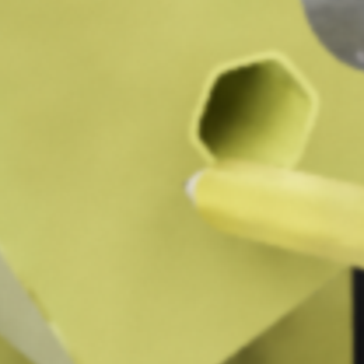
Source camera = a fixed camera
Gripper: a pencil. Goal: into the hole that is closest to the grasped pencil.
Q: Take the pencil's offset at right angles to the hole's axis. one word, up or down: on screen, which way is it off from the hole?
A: down

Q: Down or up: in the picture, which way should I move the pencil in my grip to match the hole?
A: up

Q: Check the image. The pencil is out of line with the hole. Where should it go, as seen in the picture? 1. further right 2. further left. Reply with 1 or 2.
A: 1

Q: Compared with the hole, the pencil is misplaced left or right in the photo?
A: Left

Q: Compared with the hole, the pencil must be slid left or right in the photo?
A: Right

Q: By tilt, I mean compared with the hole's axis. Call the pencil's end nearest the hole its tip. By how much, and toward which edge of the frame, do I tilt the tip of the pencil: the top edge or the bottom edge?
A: 11° toward the top edge

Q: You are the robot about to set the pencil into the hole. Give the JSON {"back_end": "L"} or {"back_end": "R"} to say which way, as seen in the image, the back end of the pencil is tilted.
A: {"back_end": "L"}
